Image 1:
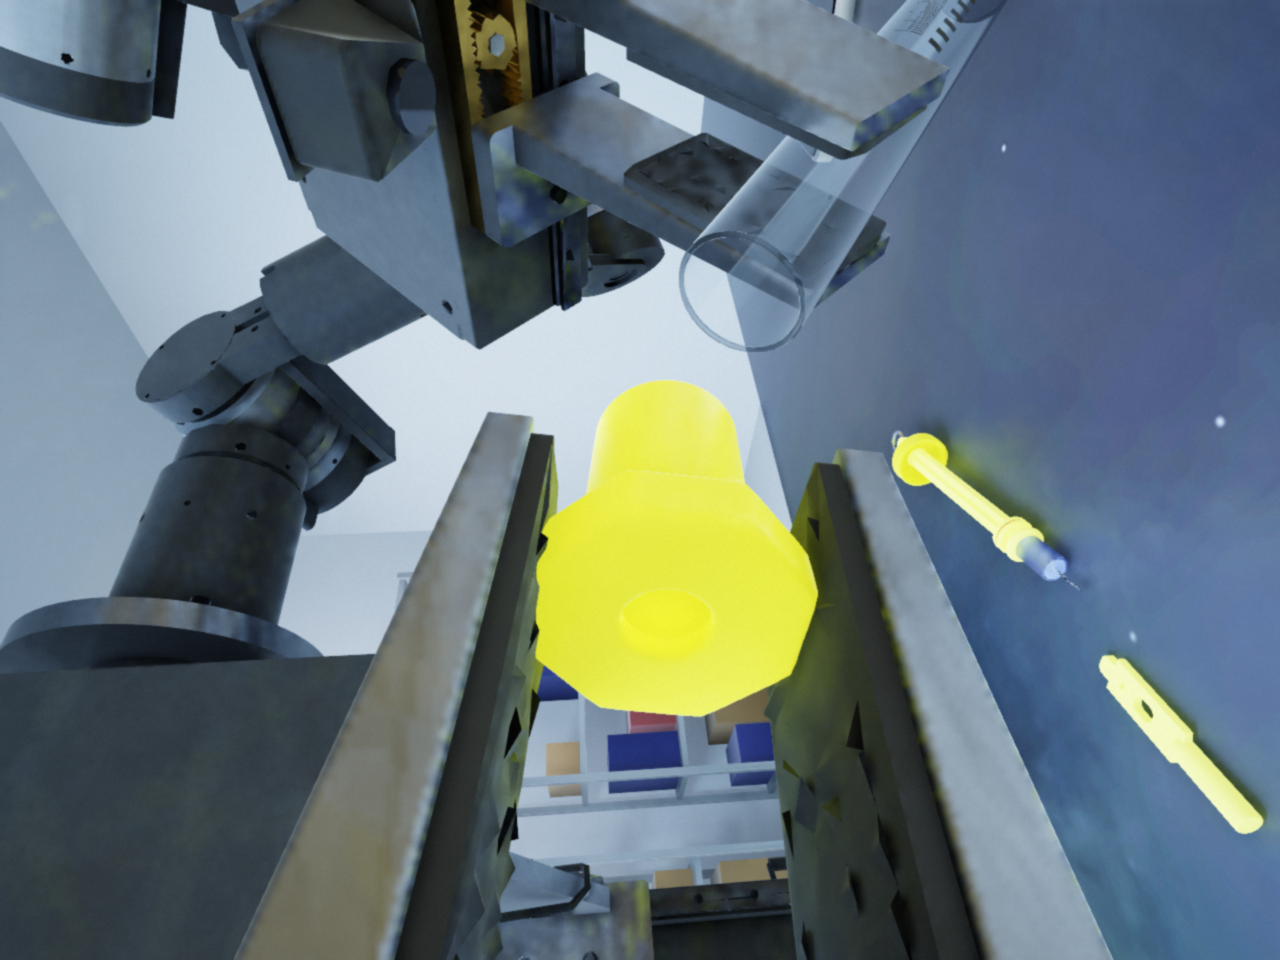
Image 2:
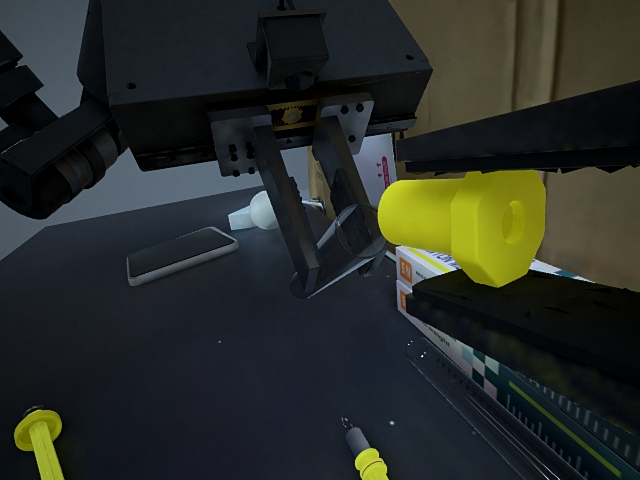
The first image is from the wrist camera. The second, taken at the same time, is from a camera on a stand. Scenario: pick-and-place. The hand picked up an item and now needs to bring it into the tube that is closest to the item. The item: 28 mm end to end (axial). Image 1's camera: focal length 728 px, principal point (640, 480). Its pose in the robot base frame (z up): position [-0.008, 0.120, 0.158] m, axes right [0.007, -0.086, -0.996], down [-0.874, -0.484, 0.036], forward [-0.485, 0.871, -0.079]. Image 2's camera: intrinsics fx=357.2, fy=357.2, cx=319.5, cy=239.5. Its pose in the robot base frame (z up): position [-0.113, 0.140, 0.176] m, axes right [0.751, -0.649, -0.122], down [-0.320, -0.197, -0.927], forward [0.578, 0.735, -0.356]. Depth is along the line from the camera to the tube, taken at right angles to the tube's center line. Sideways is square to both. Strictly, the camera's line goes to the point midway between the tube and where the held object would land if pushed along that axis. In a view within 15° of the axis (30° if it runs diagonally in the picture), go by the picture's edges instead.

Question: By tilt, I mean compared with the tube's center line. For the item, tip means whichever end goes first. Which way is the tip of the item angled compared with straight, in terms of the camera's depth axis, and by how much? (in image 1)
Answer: Away from the camera, 26°

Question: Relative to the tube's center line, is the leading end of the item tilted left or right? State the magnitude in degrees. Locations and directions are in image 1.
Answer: 17° left

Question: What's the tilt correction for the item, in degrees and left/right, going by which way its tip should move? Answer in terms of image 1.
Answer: 17° right
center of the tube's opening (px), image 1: (738, 296)
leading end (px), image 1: (665, 441)
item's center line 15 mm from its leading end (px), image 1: (666, 523)
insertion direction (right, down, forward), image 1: [0.48, -0.68, 0.55]
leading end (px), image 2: (400, 212)
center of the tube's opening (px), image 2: (362, 230)
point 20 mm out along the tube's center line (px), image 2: (384, 210)
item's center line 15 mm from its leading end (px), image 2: (451, 217)
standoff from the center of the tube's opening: 28.3 mm
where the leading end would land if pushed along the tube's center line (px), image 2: (366, 240)
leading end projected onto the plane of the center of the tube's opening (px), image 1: (761, 304)

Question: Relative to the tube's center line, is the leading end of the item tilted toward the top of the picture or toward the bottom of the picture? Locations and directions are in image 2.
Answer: up

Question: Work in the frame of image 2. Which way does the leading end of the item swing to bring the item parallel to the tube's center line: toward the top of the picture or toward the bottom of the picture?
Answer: down
